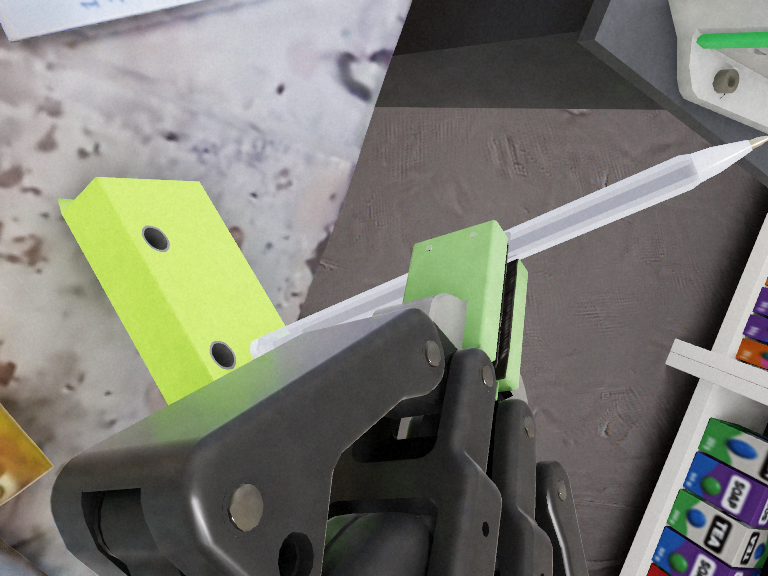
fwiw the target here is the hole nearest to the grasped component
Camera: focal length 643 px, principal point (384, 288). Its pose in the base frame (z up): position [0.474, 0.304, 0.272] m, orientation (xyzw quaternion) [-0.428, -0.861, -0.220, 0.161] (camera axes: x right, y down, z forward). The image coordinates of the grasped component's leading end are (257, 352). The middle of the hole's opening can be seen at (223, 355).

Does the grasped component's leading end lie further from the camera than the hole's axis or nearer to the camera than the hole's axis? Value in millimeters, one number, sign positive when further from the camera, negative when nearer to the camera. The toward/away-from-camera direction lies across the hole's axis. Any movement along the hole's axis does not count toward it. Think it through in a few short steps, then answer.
Leading end at (257, 352), hole at (223, 355)
Gap along the axis ≈ 13.6 mm
Pushed straight in, it lands at (228, 374)
Its miss has a component of 7.9 px nearer to the camera
Scale that way ≈ 2.14 px/mm
Offset = 7.9 / 2.14 = 3.7 mm
Answer: -3.7
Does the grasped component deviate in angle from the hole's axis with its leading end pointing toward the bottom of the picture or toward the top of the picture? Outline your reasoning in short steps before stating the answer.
Leading end at (257, 352)
50 mm back along its center line: (400, 292)
If it were straight, that would be at (382, 260)
The difference has a component of 35.8 px toward the bottom of the picture
At about 3.78 px/mm, that's 35.8 / 3.78 = 9.5 mm
Its rear end leans asin(9.5 / 50) = 11° that way, so its leading end points toward the top of the picture
Answer: up
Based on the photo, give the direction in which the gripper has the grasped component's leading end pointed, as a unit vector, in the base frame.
[0.74, -0.15, -0.66]
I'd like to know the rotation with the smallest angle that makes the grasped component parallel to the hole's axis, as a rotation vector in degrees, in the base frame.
[5, -7, 7]
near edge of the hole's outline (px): (215, 360)
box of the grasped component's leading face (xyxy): [248, 340, 266, 365]
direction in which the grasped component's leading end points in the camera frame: [-0.84, 0.36, 0.42]
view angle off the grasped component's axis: 53°
